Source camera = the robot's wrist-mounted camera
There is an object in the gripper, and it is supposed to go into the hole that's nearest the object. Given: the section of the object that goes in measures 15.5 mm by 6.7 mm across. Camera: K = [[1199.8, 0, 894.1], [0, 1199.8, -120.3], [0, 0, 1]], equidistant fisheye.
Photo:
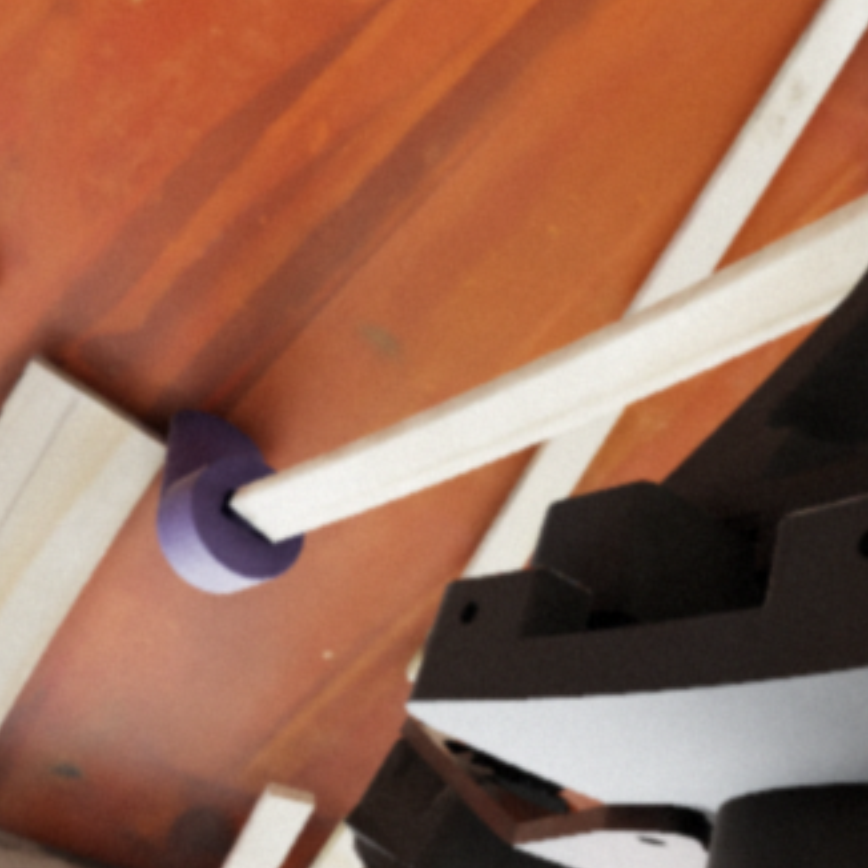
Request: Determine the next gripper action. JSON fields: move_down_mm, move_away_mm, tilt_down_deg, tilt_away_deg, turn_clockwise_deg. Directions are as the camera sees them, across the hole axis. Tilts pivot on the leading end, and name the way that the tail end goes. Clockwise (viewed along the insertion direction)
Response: {"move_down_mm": -0.3, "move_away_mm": 0.4, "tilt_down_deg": -1, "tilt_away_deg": 0, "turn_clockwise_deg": -9}
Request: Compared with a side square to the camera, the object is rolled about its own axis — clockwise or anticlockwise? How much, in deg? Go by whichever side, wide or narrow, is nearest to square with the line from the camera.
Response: Anticlockwise, 30°
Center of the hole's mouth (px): (249, 516)
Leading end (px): (255, 515)
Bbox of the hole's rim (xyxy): [218, 487, 280, 545]
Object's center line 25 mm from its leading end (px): (301, 497)
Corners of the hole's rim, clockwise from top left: (228, 487), (280, 521), (271, 545), (218, 512)
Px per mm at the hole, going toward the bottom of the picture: 3.9
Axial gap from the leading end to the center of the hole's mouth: 4 mm
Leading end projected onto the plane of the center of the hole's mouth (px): (249, 518)
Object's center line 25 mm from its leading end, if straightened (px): (300, 495)
